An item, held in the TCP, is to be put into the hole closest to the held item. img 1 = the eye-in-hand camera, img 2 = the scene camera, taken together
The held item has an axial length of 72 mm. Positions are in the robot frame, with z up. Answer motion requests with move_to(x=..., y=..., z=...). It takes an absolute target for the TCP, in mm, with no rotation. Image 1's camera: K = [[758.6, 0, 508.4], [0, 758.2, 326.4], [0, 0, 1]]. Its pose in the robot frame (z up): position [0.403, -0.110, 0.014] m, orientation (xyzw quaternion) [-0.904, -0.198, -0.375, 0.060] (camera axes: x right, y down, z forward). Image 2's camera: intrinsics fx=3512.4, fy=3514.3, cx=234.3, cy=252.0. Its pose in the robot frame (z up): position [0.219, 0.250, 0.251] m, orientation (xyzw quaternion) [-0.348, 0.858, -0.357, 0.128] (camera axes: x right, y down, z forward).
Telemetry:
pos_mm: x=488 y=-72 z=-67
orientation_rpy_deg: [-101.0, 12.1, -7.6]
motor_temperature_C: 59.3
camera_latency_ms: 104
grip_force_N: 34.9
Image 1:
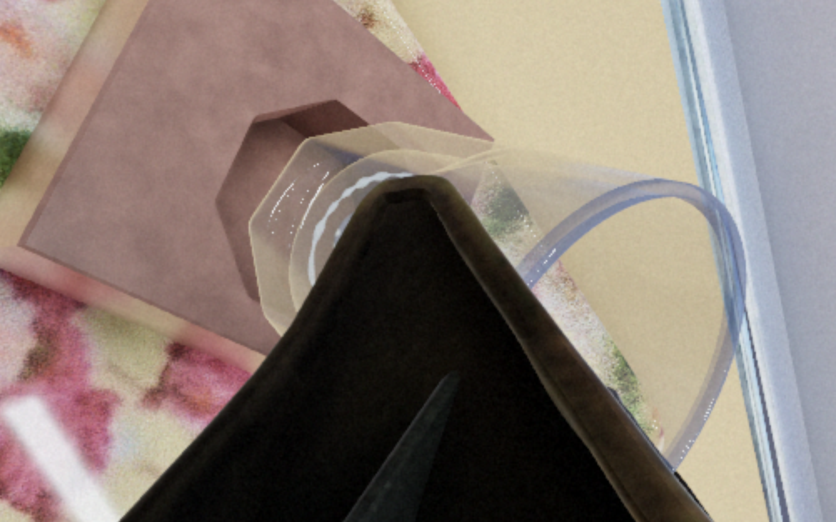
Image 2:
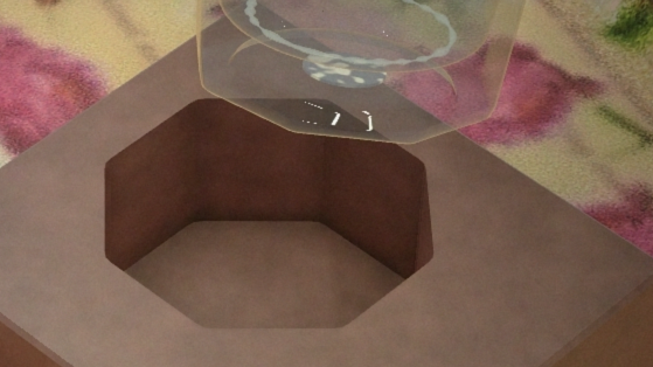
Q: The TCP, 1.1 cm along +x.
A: move_to(x=499, y=-72, z=-67)

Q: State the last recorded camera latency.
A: 104 ms

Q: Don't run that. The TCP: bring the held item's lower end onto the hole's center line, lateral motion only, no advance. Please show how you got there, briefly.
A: Now at x=488 y=-72 z=-67
Move by x=6 y=10 z=0
x: 488 + 6 = 494
y: -72 + 10 = -62
z: -67 + 0 = -67
=> move_to(x=494, y=-62, z=-67)
